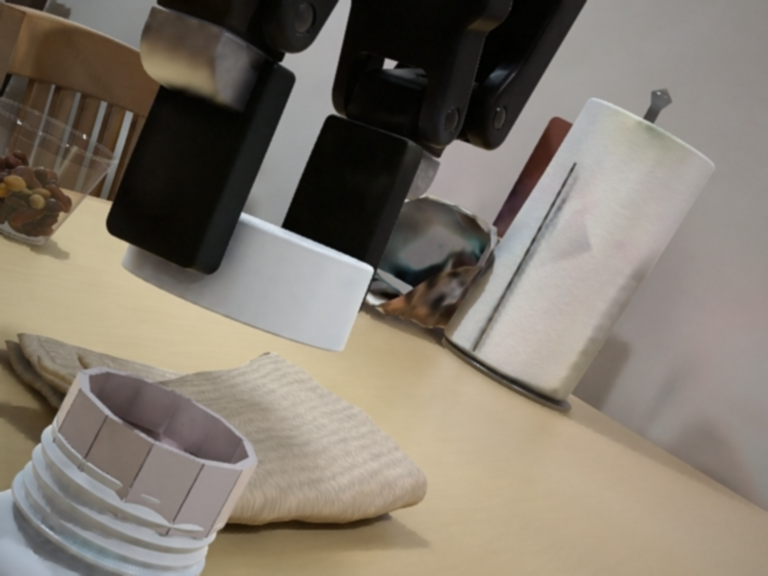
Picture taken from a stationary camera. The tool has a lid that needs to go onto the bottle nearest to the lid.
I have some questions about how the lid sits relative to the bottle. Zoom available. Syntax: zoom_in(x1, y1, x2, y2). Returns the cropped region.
zoom_in(0, 106, 470, 576)
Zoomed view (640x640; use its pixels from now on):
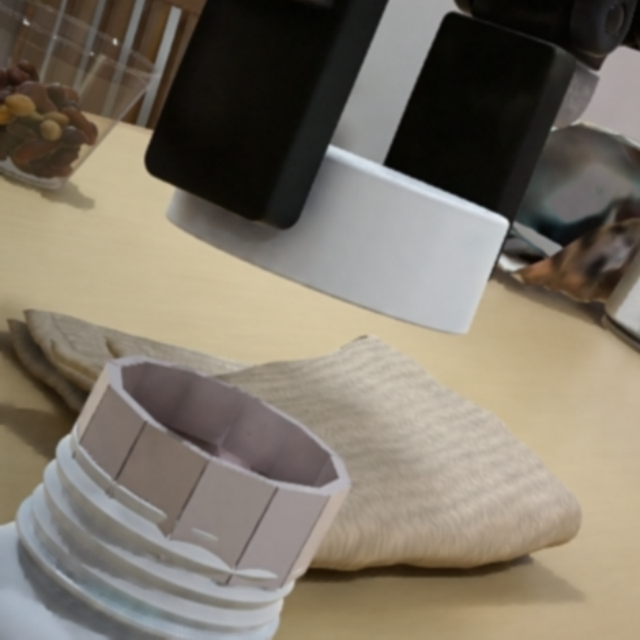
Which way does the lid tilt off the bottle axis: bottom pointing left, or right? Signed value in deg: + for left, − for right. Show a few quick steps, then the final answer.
Bottom at (317, 274)
10 mm back along its center line: (344, 207)
If it were straight, that would be at (350, 210)
The difference has a component of 7.5 px left
At about 7.33 px/mm, that's 7.5 / 7.33 = 1.0 mm
Its top leans asin(1.0 / 10) = 6° that way, so its bottom points right
Answer: -6
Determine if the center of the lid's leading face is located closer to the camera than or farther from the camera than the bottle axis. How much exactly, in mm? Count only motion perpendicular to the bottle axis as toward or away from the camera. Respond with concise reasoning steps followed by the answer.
Bottom at (317, 274), bottle at (230, 421)
Gap along the axis ≈ 25.2 mm
Pushed straight on, it lands at (234, 432)
Its miss has a component of 7.2 px closer to the camera
Scale that way ≈ 2.05 px/mm
Offset = 7.2 / 2.05 = 3.5 mm
Answer: Closer, 3.5 mm
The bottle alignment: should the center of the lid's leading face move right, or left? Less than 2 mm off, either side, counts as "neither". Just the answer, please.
neither
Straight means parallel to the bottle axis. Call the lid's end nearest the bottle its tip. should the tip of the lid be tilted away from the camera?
yes
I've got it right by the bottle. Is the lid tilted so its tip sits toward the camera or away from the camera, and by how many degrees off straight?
Tip toward the camera, 5°
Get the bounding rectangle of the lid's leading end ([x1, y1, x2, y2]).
[164, 214, 466, 336]
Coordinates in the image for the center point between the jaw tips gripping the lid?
(323, 246)
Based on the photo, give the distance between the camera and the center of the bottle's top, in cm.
24.1 cm
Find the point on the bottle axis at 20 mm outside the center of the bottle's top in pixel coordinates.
(295, 298)
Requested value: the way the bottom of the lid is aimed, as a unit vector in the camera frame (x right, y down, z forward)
[-0.37, 0.93, 0.03]
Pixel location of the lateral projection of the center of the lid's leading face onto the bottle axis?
(312, 266)
